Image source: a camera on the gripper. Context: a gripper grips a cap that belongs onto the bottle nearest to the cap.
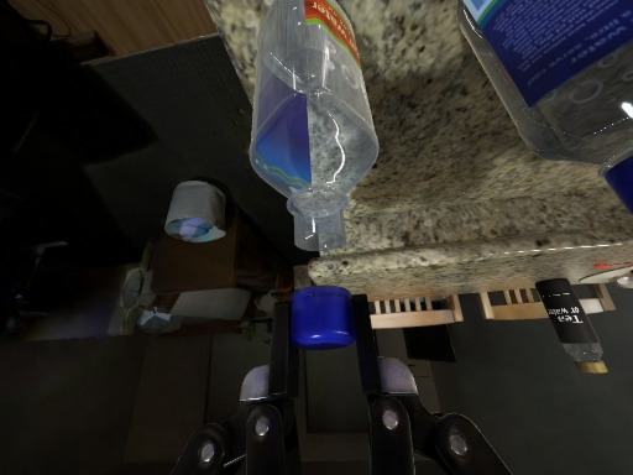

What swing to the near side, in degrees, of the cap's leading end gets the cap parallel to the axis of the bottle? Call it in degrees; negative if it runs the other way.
12

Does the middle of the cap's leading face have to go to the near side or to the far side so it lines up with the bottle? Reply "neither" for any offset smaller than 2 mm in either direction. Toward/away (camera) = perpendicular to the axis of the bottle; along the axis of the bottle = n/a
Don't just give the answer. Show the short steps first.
Leading end at [321, 297], bottle at [320, 242]
Gap along the axis ≈ 24.0 mm
Pushed straight on, it lands at [318, 252]
Its miss has a component of 9.6 px to the far side
Scale that way ≈ 0.68 px/mm
Offset = 9.6 / 0.68 = 14.1 mm
Answer: Near side

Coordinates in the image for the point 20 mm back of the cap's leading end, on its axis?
[323, 340]

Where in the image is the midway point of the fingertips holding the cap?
[321, 303]

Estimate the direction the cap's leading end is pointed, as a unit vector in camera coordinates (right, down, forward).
[-0.04, -0.81, 0.58]
